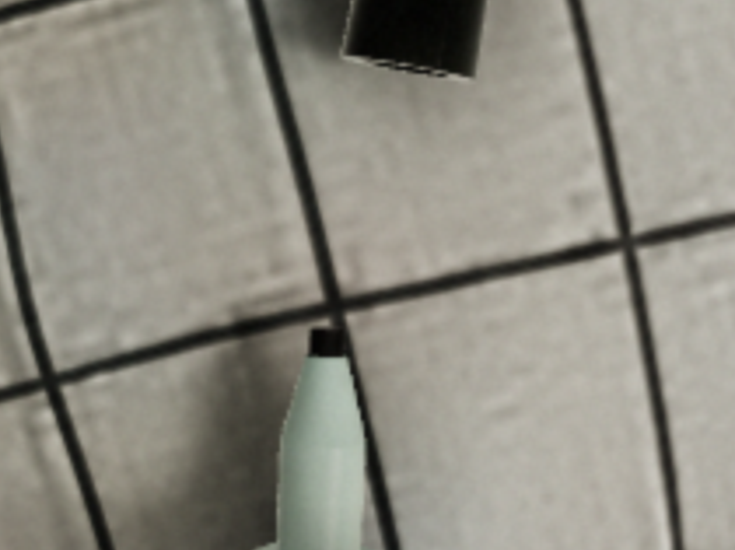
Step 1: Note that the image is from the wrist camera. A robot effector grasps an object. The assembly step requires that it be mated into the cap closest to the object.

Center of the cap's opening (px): [408, 69]
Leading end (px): [326, 328]
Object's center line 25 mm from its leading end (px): [319, 538]
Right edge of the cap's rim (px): [452, 77]
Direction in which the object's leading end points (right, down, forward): [0.04, -0.99, -0.16]
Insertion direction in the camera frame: [0.17, -0.96, -0.23]
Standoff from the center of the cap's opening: 31.0 mm
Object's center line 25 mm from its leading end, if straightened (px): [291, 531]
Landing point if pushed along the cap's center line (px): [373, 61]
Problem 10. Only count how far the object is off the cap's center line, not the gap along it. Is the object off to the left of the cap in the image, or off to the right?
It's off to the left.
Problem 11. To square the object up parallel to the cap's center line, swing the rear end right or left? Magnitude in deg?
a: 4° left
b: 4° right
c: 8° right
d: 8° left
d
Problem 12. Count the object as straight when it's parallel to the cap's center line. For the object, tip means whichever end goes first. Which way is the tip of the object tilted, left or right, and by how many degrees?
Left, 8 degrees
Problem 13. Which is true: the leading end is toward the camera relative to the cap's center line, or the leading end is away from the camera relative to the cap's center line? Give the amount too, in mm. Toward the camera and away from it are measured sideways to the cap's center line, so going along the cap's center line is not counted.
Can't tell exactly from this view: probably between 24.0 mm toward and 3.0 mm away. A closer look or another angle would help.
